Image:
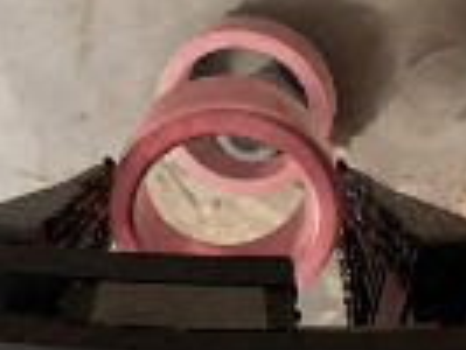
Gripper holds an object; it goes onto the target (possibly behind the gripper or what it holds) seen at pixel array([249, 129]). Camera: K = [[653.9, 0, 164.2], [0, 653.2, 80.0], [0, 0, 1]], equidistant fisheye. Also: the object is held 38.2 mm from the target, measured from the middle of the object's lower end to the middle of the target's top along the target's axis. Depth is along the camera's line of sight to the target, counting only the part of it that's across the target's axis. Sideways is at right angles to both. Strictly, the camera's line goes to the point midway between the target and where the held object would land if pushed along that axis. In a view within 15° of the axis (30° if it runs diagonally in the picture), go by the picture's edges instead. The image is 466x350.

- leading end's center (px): [226, 174]
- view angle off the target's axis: 26°
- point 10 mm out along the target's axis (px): [243, 139]
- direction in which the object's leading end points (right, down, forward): [0.09, -0.32, 0.94]
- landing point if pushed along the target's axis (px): [250, 130]
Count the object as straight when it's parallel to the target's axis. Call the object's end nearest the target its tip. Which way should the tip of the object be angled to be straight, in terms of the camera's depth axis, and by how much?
Toward the camera, 6°
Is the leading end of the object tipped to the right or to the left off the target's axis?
left
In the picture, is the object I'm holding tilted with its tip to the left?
Yes
